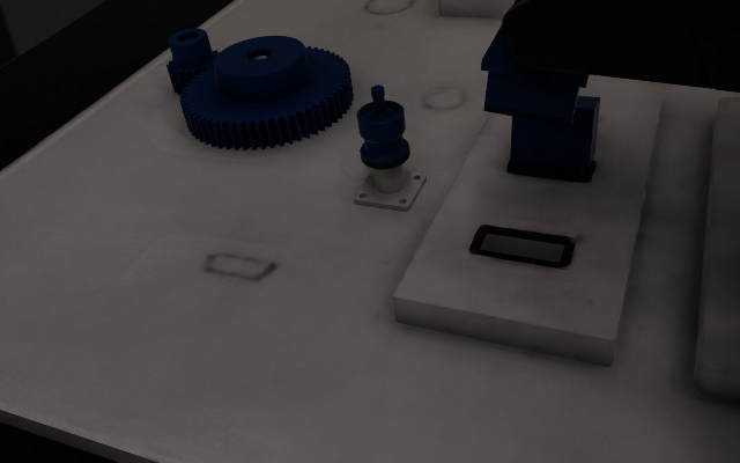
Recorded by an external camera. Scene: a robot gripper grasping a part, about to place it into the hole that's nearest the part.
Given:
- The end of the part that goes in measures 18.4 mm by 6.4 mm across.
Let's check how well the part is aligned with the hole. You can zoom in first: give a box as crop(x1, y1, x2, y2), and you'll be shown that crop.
crop(360, 10, 670, 320)
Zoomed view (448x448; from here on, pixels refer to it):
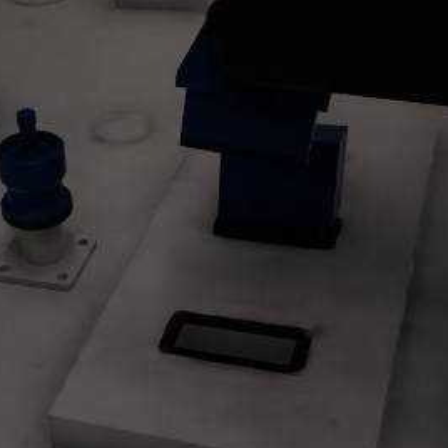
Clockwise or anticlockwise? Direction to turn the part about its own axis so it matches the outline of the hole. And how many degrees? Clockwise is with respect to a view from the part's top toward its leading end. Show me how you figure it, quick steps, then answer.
Across its leading end, its midline runs from (184, 135) to (307, 158)
Matched to the hole, that would run from (184, 134) to (307, 159)
So it's rolled about 2° anticlockwise
=> 2° clockwise
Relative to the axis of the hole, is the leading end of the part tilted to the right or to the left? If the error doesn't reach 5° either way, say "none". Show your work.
Leading end at (245, 146)
10 mm back along its center line: (255, 84)
If it were straight, that would be at (246, 84)
The difference has a component of 9.0 px to the right
At about 7.22 px/mm, that's 9.0 / 7.22 = 1.2 mm
Its top leans asin(1.2 / 10) = 7° that way, so its leading end points to the left
=> left
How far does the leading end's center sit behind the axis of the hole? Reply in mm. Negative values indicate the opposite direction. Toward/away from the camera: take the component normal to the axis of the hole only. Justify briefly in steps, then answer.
Leading end at (245, 146), hole at (234, 341)
Gap along the axis ≈ 35.2 mm
Pushed straight in, it lands at (240, 332)
Its miss has a component of 9.6 px away from the viewer
Scale that way ≈ 3.78 px/mm
Offset = 9.6 / 3.78 = 2.5 mm
=> 2.5
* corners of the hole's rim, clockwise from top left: (183, 319), (298, 336), (289, 365), (171, 346)
